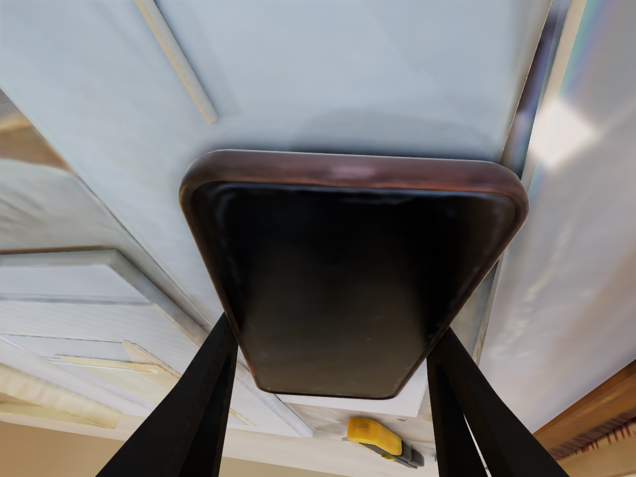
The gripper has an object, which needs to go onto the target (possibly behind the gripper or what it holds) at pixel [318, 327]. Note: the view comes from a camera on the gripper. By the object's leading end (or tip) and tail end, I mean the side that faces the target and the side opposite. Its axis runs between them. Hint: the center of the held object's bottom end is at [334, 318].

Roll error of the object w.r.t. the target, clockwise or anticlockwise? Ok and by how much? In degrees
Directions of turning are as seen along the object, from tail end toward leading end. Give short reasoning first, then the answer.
Across its leading end, its midline runs from [239, 312] to [430, 323]
Matched to the target, that would run from [243, 320] to [434, 314]
So it's rolled about 11° clockwise
=> clockwise, 11°
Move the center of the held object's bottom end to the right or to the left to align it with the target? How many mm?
left, 5.8 mm
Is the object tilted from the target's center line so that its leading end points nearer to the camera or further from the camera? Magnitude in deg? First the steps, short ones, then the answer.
Leading end at [334, 318]
10 mm back along its center line: [333, 343]
If it were straight, that would be at [331, 343]
The difference has a component of 0.1 px nearer to the camera
At about 1.09 px/mm, that's 0.1 / 1.09 = 0.1 mm
Its tail end leans asin(0.1 / 10) = 1° that way, so its leading end points further from the camera
=> further, 1°
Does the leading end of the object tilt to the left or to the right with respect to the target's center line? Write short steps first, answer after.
Leading end at [334, 318]
10 mm back along its center line: [333, 343]
If it were straight, that would be at [331, 343]
The difference has a component of 2.6 px to the right
At about 2.78 px/mm, that's 2.6 / 2.78 = 0.9 mm
Its tail end leans asin(0.9 / 10) = 5° that way, so its leading end points to the left
=> left
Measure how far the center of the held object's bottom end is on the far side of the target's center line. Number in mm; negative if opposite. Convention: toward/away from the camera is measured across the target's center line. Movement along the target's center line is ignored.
-20.9
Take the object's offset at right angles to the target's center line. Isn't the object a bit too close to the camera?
Yes
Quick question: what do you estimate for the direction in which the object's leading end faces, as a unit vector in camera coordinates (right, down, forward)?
[0.05, -0.76, 0.64]
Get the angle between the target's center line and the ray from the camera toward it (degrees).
66°
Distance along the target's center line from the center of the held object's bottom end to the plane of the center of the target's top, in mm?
4.9 mm
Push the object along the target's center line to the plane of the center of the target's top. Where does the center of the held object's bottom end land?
[335, 306]
